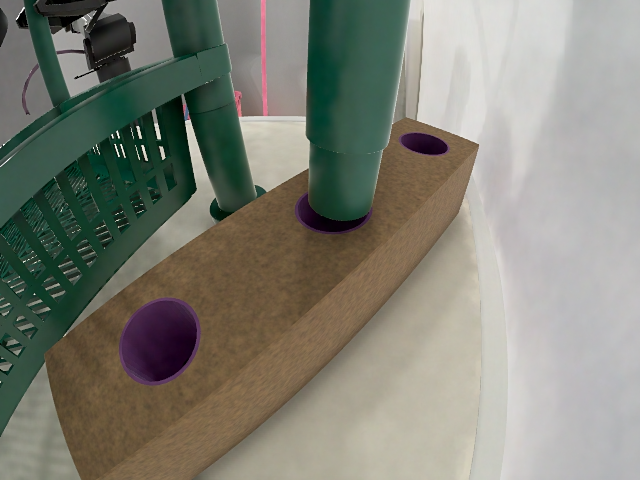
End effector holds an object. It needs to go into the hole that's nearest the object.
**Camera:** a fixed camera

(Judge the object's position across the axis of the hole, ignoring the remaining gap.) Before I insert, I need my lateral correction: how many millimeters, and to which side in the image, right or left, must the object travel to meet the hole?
2.0 mm, left
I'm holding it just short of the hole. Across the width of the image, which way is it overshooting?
To the right.
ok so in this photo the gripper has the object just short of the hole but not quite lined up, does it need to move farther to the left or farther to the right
farther to the left
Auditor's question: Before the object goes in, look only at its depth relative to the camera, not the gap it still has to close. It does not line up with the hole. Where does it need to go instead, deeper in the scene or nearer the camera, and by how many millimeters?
Deeper in the scene, 1.0 mm
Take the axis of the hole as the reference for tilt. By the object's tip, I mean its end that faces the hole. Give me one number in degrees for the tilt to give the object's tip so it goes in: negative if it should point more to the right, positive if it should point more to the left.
-5°
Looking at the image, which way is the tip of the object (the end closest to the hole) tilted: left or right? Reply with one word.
left
